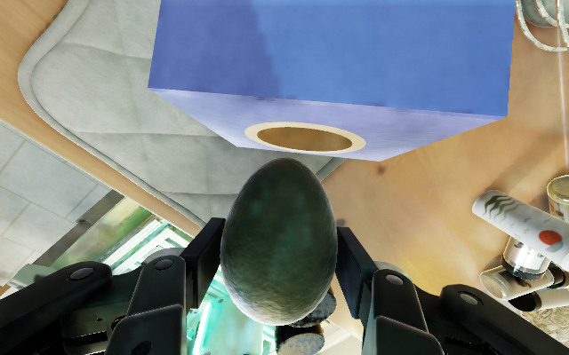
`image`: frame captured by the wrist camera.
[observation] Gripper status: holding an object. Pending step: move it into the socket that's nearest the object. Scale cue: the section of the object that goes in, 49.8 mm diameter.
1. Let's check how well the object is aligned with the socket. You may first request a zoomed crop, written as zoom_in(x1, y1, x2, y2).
zoom_in(200, 60, 470, 330)
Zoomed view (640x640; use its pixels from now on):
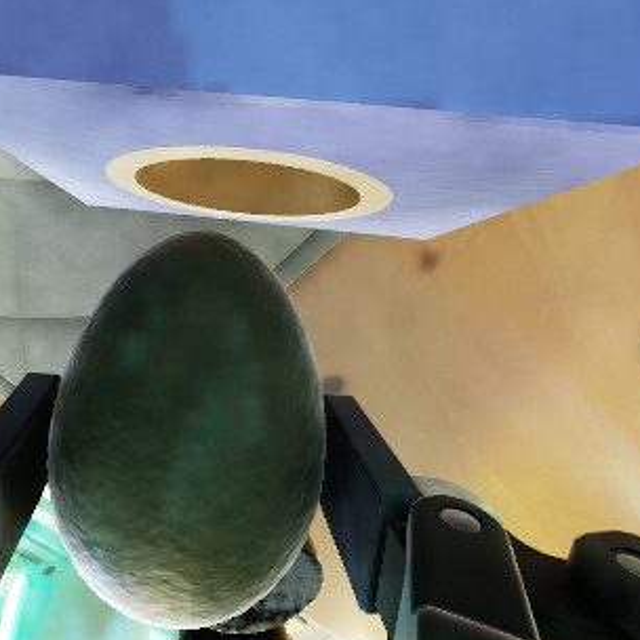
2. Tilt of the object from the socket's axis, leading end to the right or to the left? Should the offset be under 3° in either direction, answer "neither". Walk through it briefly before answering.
Leading end at (208, 229)
50 mm back along its center line: (186, 453)
If it were straight, that would be at (181, 453)
The difference has a component of 4.6 px to the right
At about 4.52 px/mm, that's 4.6 / 4.52 = 1.0 mm
Its back end leans asin(1.0 / 50) = 1° that way, so its leading end points to the left
=> neither
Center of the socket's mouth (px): (245, 193)
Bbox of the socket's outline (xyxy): [135, 158, 360, 216]
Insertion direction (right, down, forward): [0.12, -0.99, 0.05]
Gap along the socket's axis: 9.8 mm
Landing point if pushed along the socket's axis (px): (213, 187)
